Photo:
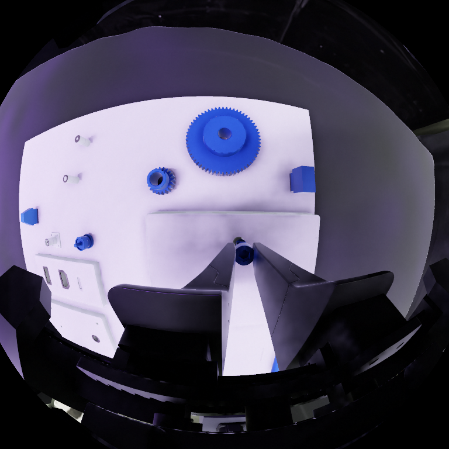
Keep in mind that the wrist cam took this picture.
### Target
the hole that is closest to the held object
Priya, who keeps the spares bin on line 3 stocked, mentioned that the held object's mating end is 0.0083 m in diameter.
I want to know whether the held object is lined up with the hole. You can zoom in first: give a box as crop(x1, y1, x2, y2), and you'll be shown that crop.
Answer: crop(190, 190, 290, 290)
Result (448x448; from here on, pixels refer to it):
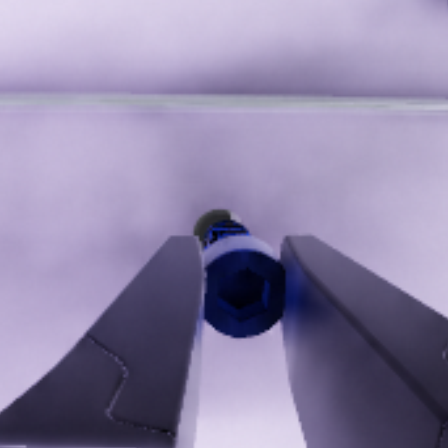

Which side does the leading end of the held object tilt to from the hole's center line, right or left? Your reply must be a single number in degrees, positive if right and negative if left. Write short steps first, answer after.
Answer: Leading end at (226, 242)
20 mm back along its center line: (236, 277)
If it were straight, that would be at (250, 273)
The difference has a component of 13.8 px left
At about 6.79 px/mm, that's 13.8 / 6.79 = 2.0 mm
Its rear end leans asin(2.0 / 20) = 6° that way, so its leading end points right
Answer: +6

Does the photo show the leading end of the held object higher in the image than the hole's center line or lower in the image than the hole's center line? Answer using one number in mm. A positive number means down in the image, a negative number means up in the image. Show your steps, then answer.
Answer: Leading end at (226, 242), hole at (219, 234)
Gap along the axis ≈ 5.8 mm
Pushed straight in, it lands at (221, 235)
Its miss has a component of 0.9 px down in the image
Scale that way ≈ 5.53 px/mm
Offset = 0.9 / 5.53 = 0.2 mm
Answer: +0.2
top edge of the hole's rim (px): (219, 209)
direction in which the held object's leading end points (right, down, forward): [0.02, -0.14, 0.99]
